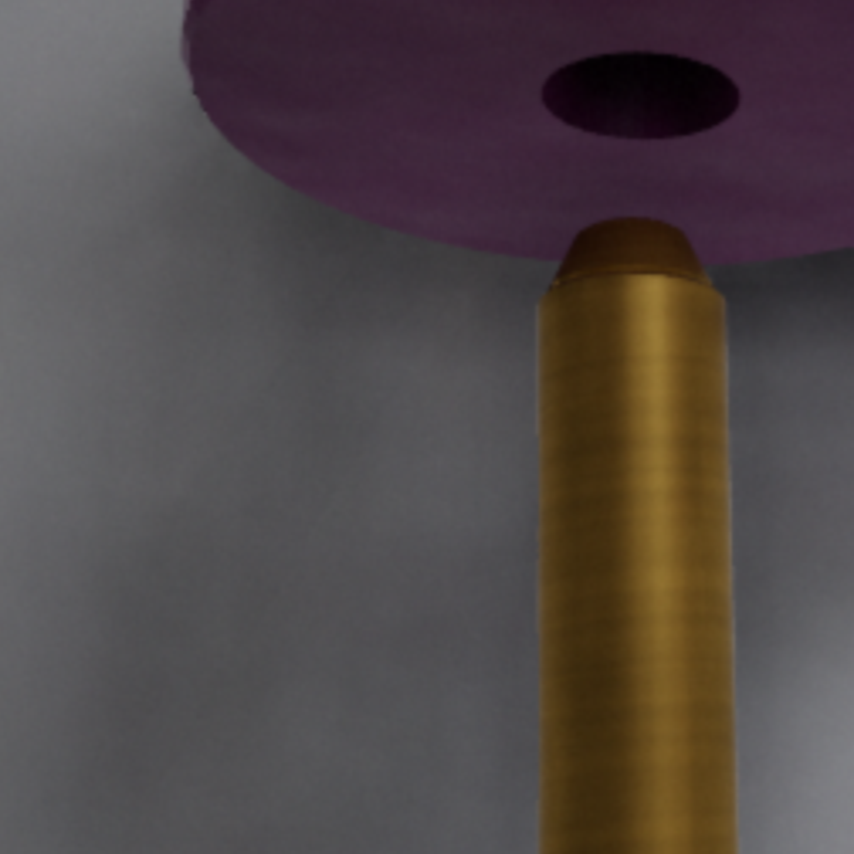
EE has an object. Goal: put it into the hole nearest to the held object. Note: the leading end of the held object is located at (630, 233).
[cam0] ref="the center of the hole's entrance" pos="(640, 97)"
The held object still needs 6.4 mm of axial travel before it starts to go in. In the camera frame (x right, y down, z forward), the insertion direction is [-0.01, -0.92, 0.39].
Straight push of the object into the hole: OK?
Not yet. Tilt the object's back end 3° nearer to the camera, pivoting on its leading end. Then slide it straight in.
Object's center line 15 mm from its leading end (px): (635, 575)
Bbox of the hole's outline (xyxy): [541, 52, 739, 139]
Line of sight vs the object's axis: 70°
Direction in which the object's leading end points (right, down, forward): [-0.04, -0.94, 0.34]
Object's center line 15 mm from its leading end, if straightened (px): (624, 571)
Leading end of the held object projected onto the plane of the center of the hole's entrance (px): (633, 98)
